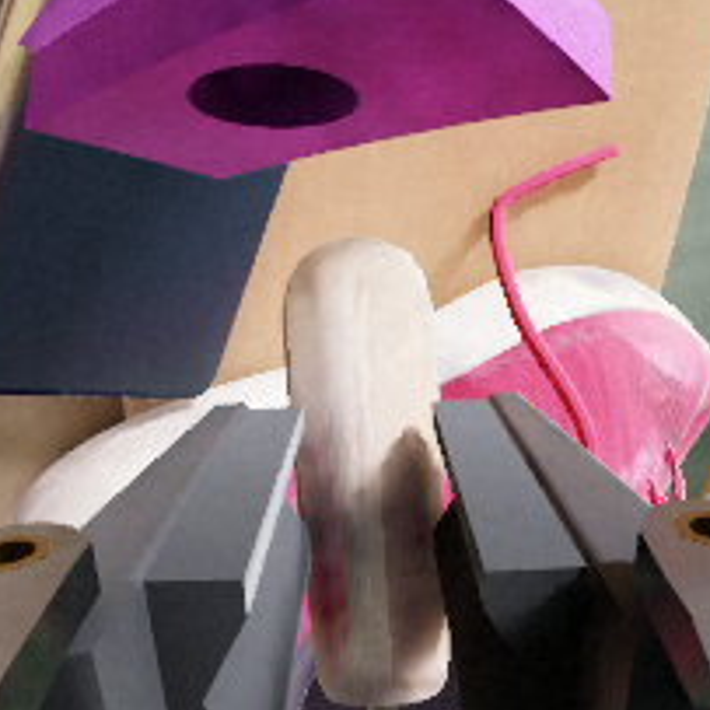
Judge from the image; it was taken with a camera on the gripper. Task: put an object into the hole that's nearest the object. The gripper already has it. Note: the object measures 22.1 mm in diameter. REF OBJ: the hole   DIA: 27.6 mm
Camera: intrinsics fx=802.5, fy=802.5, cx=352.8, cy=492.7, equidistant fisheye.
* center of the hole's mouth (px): (273, 99)
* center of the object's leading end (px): (351, 244)
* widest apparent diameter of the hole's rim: 173 px
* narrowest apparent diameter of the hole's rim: 64 px
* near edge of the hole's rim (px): (270, 63)
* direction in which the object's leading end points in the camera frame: [-0.07, -1.00, -0.02]
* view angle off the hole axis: 68 degrees
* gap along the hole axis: 24.7 mm
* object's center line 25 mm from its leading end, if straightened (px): (346, 408)
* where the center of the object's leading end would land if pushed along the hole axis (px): (357, 94)
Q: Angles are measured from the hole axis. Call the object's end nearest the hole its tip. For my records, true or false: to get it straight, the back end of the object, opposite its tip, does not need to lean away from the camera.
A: False
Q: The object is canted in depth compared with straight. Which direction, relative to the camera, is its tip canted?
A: Away from the camera
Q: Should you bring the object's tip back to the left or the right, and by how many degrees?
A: The right, 6°
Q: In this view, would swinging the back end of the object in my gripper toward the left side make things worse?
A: No
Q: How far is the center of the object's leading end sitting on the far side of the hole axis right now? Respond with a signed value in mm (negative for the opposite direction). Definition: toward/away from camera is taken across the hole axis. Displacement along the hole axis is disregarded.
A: -3.3
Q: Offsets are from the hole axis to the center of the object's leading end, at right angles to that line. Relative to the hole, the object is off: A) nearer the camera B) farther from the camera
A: A
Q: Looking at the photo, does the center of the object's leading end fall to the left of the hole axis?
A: no
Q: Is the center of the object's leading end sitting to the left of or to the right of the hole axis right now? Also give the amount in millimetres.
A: 13.3 mm right
